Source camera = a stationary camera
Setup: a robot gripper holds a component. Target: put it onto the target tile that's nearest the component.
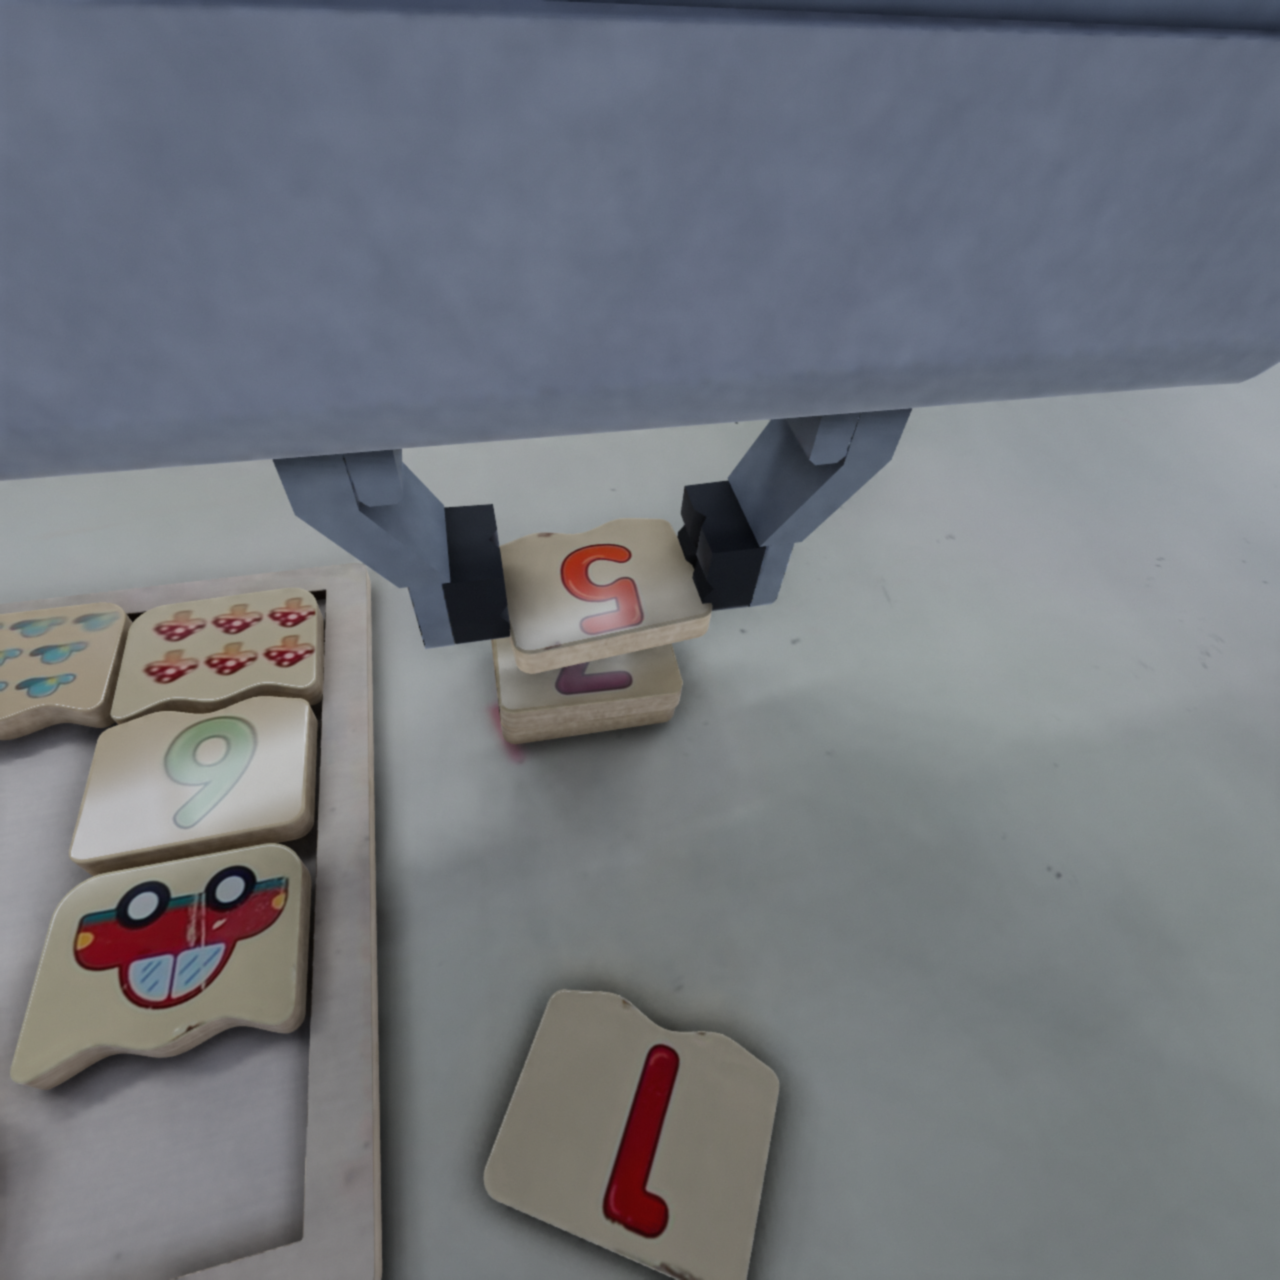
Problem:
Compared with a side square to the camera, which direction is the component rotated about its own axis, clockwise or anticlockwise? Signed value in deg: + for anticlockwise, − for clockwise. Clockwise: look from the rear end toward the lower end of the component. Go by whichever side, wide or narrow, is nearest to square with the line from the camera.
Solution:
17

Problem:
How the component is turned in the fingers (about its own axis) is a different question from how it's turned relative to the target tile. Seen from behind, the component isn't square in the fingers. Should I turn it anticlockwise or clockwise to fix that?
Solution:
clockwise

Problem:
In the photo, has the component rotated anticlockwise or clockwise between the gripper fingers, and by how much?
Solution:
It has rotated 6° anticlockwise between the fingers.

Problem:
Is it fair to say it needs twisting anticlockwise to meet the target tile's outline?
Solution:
No

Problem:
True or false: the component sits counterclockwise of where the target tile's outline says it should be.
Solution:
True.

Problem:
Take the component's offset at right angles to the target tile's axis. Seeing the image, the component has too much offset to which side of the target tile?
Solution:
The right

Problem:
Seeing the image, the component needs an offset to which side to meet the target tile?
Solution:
The left

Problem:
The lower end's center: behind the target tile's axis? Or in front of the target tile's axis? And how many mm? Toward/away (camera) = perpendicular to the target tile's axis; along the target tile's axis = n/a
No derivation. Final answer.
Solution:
behind, 0.5 mm

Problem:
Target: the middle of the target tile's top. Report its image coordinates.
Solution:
x=584, y=645

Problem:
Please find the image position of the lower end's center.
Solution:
x=597, y=598

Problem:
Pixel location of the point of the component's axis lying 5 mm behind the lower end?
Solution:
x=597, y=579

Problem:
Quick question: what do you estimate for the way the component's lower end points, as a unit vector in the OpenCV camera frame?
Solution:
[-0.06, 0.63, 0.78]

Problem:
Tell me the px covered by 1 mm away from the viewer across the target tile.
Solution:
3.9

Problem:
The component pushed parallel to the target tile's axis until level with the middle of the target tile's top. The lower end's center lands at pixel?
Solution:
x=596, y=643

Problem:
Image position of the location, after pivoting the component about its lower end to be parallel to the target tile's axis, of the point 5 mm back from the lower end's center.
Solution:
x=597, y=579
